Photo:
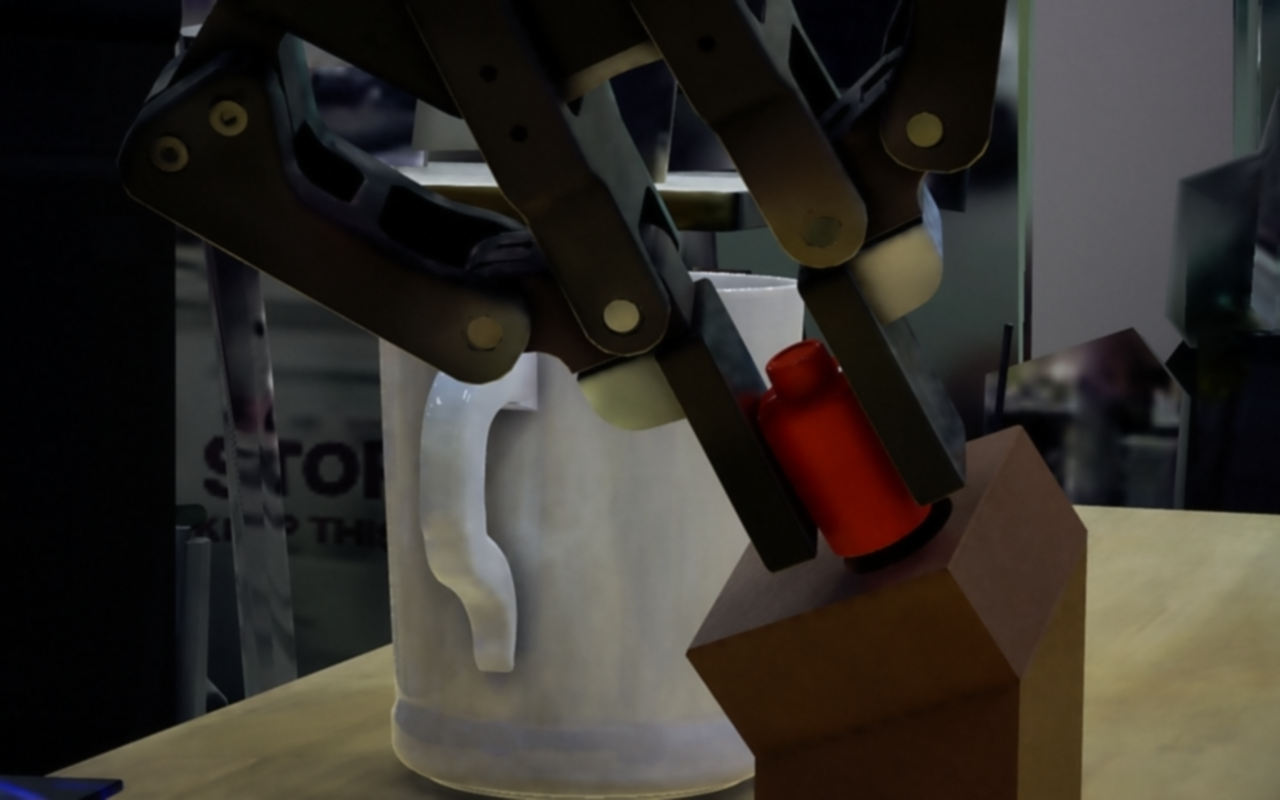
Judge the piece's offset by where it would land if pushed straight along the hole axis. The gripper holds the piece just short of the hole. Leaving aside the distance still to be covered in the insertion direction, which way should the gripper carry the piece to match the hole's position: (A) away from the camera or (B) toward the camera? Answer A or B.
A
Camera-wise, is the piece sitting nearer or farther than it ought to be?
nearer
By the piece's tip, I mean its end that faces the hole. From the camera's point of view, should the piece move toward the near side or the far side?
Toward the far side.
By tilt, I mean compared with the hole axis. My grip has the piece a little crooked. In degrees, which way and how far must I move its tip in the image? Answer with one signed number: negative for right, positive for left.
-5°
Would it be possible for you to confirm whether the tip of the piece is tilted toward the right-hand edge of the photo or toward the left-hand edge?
It is tilted toward the left-hand edge.
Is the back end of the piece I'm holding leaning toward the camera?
No.
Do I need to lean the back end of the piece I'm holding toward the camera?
Yes.
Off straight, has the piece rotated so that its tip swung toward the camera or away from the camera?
Toward the camera
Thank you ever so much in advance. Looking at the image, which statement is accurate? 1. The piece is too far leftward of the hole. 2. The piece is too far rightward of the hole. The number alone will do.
1
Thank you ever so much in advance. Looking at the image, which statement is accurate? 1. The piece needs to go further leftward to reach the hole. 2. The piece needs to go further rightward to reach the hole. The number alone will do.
2
